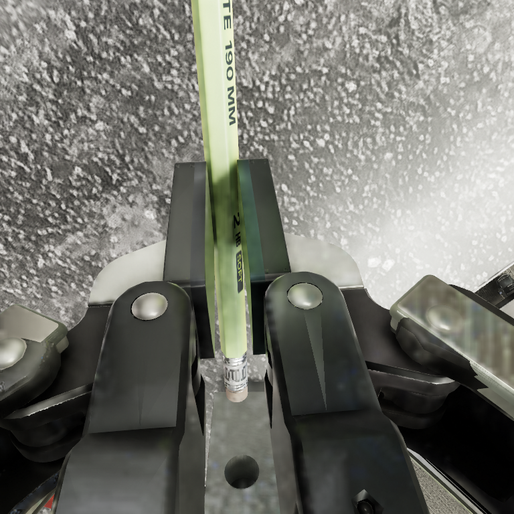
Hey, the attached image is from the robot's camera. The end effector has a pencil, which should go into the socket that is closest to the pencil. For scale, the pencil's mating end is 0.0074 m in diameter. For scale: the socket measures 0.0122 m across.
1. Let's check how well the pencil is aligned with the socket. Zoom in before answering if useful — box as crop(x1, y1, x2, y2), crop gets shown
crop(160, 254, 420, 514)
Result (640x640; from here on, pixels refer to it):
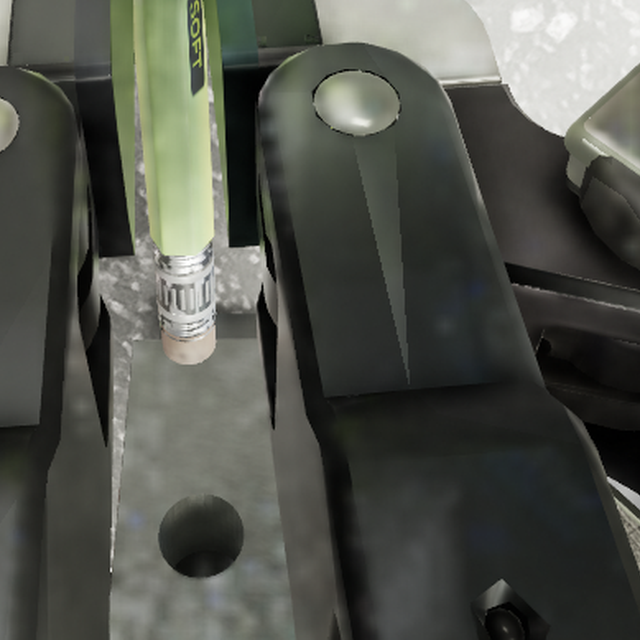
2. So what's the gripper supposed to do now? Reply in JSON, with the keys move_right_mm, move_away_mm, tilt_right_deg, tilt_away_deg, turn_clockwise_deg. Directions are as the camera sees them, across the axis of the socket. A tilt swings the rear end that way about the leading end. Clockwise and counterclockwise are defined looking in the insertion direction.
{"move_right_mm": -0.4, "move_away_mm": -6.8, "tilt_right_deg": -1, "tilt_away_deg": -4, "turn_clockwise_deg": 0}
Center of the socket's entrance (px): (201, 534)
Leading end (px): (189, 345)
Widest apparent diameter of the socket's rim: 87 px
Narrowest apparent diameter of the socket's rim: 83 px
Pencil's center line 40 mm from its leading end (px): (173, 97)
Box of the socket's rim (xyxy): [158, 493, 244, 578]
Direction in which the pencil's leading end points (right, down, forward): [0.02, 0.84, 0.54]
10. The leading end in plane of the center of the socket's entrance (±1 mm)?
No
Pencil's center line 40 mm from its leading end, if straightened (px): (171, 115)
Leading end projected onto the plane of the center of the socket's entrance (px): (200, 489)
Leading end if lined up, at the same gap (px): (189, 391)
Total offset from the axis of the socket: 6.8 mm
